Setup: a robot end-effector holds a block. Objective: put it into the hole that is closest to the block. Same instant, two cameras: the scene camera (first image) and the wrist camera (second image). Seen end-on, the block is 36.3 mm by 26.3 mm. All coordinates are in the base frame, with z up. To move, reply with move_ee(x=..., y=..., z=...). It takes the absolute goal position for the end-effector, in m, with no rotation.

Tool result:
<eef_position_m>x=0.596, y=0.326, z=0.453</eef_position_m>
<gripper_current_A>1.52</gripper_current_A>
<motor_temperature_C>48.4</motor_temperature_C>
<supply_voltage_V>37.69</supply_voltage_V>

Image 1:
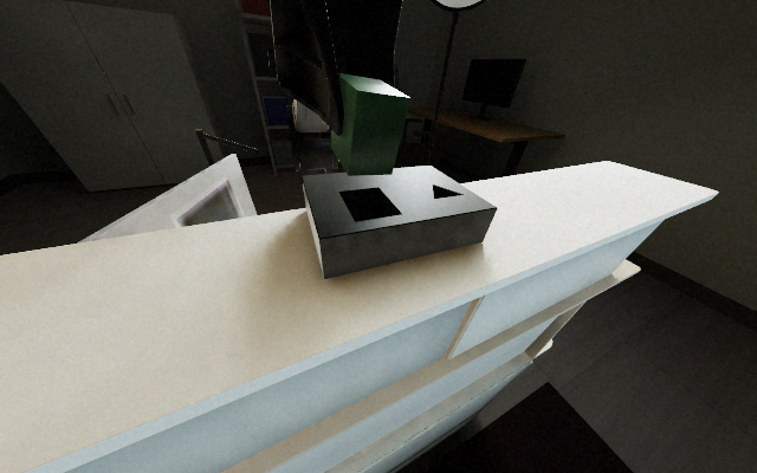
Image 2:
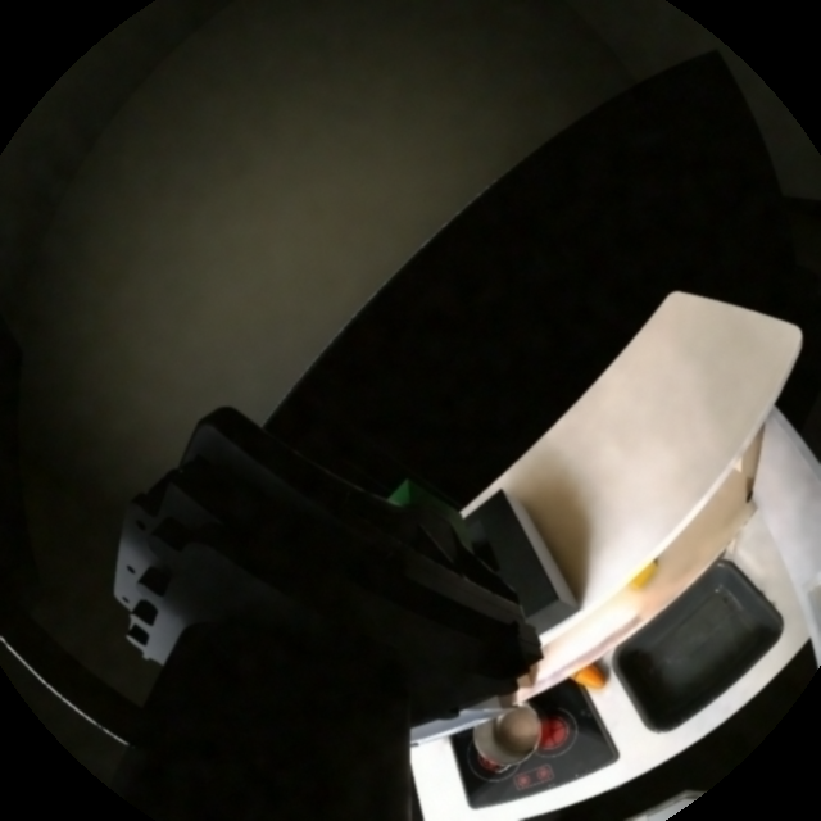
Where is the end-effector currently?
x=0.596, y=0.326, z=0.453
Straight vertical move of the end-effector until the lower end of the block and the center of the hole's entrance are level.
move_ee(x=0.596, y=0.326, z=0.428)
